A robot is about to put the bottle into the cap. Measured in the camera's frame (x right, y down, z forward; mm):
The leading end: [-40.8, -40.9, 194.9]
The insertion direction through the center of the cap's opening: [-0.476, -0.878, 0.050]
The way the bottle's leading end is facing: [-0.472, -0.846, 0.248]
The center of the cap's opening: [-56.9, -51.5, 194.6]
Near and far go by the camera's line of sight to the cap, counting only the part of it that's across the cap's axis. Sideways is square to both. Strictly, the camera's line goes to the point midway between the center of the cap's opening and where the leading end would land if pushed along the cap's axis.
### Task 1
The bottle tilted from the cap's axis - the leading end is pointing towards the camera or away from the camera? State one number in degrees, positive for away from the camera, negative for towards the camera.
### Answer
12
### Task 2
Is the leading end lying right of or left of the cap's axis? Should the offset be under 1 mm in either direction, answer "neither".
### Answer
right
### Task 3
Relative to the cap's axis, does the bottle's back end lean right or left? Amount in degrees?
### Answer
left, 1°
